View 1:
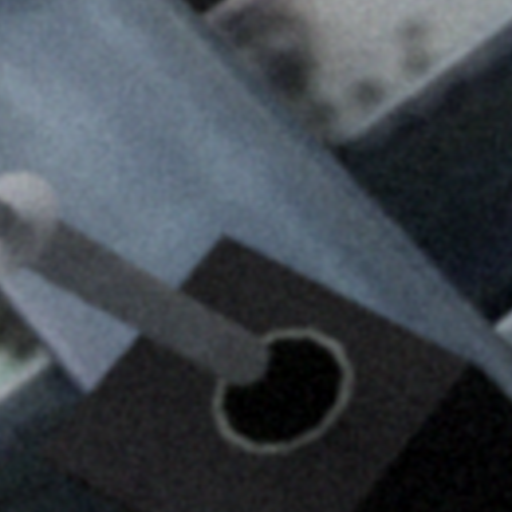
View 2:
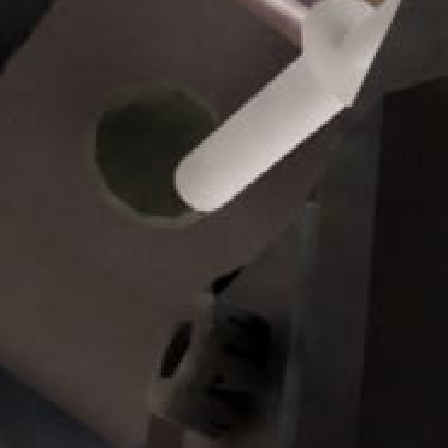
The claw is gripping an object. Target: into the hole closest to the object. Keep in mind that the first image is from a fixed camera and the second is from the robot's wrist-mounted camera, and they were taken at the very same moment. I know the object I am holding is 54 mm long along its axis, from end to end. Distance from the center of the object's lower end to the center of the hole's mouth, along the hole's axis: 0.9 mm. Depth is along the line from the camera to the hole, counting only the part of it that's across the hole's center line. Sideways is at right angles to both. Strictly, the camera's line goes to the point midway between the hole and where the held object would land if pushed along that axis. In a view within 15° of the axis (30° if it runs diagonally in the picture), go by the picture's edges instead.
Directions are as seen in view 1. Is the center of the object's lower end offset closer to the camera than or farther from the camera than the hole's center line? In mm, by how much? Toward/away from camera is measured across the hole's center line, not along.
Farther, 4.2 mm
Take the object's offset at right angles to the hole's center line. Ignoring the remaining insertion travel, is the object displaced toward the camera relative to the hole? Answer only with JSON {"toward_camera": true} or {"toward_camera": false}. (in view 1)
{"toward_camera": false}
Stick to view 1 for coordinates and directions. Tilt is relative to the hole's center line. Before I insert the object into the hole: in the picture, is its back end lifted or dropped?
Dropped
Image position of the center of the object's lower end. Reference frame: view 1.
[246, 361]
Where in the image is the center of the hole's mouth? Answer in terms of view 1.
[282, 390]
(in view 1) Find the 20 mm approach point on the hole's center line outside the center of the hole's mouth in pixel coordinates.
[124, 255]
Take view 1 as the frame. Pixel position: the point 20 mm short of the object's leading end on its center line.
[54, 251]
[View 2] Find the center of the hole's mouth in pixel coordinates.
[160, 150]
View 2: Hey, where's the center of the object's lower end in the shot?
[201, 183]
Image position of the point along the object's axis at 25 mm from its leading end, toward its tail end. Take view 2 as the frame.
[362, 46]
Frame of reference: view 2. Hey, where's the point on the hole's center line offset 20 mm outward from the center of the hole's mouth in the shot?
[252, 65]
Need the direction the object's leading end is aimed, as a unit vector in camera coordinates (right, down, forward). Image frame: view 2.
[-0.51, 0.48, 0.71]
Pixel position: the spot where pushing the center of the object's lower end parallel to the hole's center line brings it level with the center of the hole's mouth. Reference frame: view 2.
[197, 186]
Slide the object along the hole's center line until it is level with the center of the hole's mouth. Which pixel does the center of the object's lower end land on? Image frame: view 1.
[252, 366]
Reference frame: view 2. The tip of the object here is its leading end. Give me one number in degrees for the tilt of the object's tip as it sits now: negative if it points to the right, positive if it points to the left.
+6.3°
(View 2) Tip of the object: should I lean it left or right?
Right.
